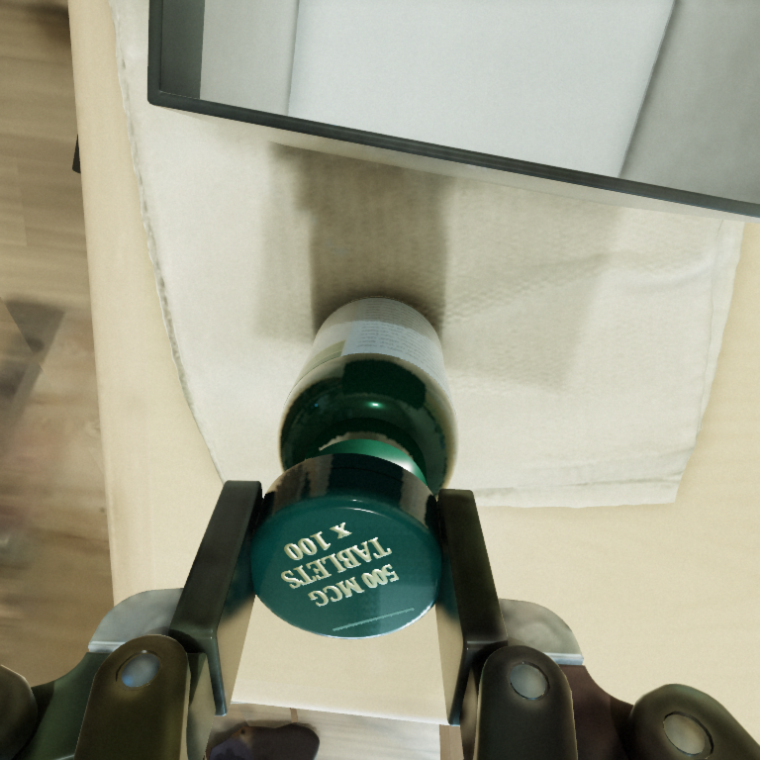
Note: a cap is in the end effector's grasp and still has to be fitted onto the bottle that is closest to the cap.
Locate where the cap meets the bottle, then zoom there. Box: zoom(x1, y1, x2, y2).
zoom(200, 370, 480, 650)
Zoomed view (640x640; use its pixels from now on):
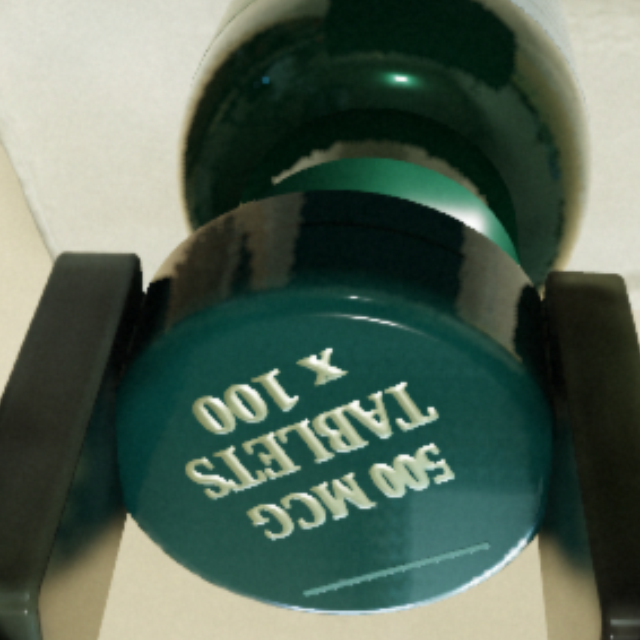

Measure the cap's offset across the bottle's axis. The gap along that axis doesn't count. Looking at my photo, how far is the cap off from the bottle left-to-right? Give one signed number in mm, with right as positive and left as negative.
-2 mm

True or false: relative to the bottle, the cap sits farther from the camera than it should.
True

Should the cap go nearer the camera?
Yes

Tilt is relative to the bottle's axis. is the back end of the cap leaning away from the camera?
yes

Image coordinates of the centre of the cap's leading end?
(345, 355)

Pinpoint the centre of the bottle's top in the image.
(370, 292)

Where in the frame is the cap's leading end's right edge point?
(552, 377)

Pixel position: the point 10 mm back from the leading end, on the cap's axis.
(336, 437)

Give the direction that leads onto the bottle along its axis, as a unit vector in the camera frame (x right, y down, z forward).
[0.03, -0.36, 0.93]

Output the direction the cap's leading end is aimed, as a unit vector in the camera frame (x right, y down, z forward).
[0.03, -0.48, 0.88]

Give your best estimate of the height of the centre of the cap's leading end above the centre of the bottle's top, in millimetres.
7 mm

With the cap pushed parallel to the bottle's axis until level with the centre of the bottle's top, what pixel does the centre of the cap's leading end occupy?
(351, 311)
